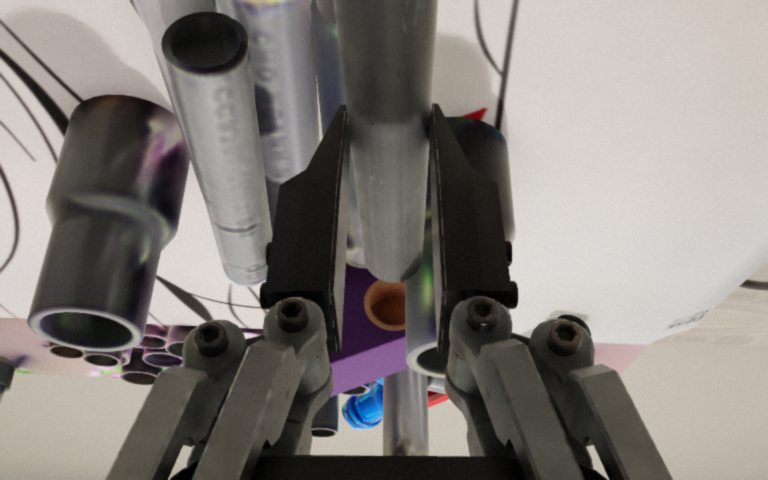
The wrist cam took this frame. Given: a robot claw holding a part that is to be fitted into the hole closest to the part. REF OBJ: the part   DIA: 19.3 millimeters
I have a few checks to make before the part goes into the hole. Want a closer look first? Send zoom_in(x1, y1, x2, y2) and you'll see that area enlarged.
zoom_in(190, 50, 550, 410)
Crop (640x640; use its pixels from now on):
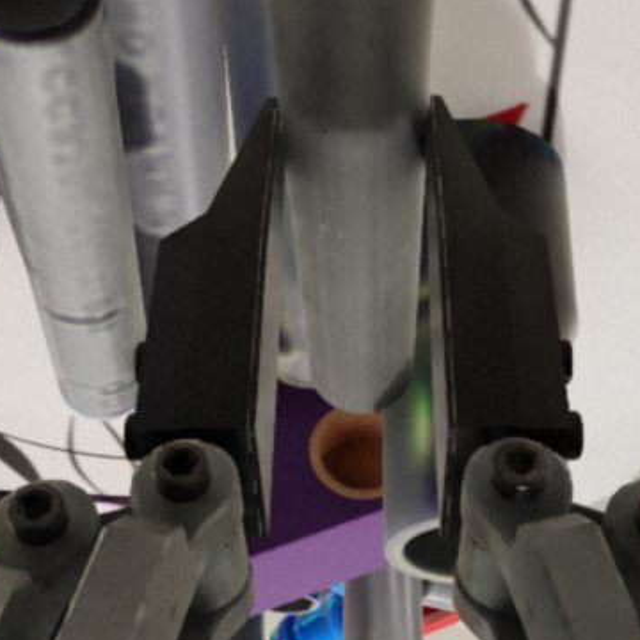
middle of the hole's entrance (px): (362, 449)
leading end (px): (361, 366)
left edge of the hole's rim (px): (319, 445)
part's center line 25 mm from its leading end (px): (359, 305)
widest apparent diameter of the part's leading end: 104 px
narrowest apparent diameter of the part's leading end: 94 px
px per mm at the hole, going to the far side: 3.9
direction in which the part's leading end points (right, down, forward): [0.02, 0.43, 0.90]
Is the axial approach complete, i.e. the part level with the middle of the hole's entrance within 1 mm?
no
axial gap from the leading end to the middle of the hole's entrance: 5.98 cm
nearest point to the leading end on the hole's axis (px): (376, 312)
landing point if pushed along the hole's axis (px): (349, 497)
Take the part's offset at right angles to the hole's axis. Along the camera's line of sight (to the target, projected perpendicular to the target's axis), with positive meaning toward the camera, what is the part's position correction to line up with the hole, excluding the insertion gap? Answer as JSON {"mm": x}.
{"mm": -12.2}
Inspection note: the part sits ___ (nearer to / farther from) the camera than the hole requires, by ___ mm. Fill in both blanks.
Nearer to, 12.2 mm
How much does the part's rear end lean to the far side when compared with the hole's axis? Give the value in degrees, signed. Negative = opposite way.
-5.9
